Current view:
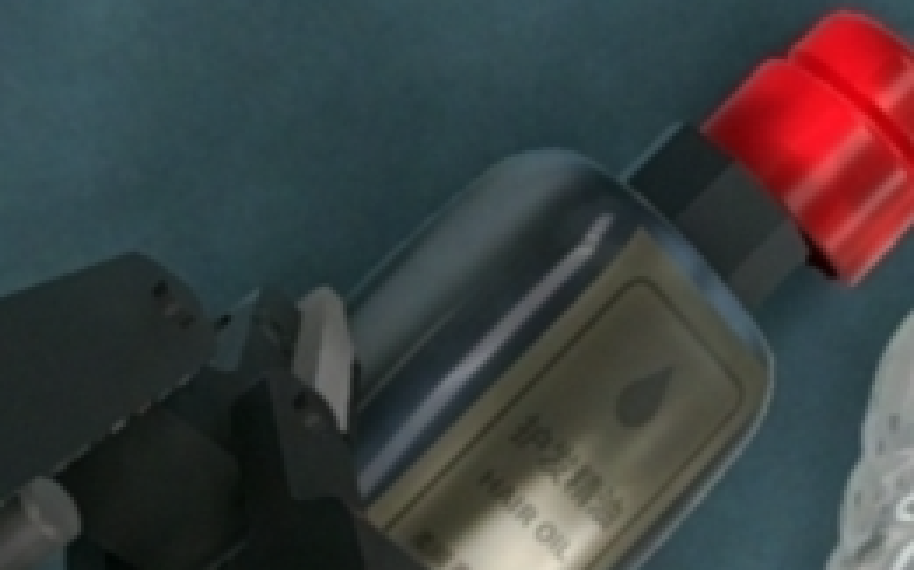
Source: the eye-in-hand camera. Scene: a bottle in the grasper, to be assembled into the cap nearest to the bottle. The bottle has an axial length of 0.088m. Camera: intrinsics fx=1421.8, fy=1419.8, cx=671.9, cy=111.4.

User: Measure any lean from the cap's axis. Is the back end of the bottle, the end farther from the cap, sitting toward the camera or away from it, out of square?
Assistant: Toward the camera
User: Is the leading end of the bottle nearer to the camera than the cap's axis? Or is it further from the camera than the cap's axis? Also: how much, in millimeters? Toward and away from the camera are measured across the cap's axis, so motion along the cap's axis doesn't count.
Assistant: Hard to tell from this view: probably between 19.0 mm nearer and 3.0 mm nearer. A closer look or another angle would help.
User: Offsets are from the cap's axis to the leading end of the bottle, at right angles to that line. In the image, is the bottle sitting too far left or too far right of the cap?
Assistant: Left
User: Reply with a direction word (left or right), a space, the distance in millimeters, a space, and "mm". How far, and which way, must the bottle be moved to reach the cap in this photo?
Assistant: right 5.6 mm
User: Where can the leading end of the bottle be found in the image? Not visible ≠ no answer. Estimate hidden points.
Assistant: (739, 187)
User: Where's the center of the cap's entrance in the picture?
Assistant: (769, 213)
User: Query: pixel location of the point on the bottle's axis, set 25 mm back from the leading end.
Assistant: (609, 318)
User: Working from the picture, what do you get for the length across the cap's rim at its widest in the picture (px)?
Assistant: 192 px
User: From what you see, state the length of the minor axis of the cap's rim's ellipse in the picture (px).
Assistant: 25 px
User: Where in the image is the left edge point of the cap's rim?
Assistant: (700, 147)
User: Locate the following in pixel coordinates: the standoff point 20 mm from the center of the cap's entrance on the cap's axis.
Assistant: (673, 314)
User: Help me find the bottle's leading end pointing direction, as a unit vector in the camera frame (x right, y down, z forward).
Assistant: [0.70, -0.69, 0.20]
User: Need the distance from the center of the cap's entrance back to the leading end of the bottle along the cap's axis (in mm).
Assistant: 1.9 mm
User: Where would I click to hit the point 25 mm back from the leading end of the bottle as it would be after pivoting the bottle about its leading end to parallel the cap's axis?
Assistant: (610, 320)
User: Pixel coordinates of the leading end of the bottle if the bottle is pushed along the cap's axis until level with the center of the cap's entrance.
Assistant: (748, 177)
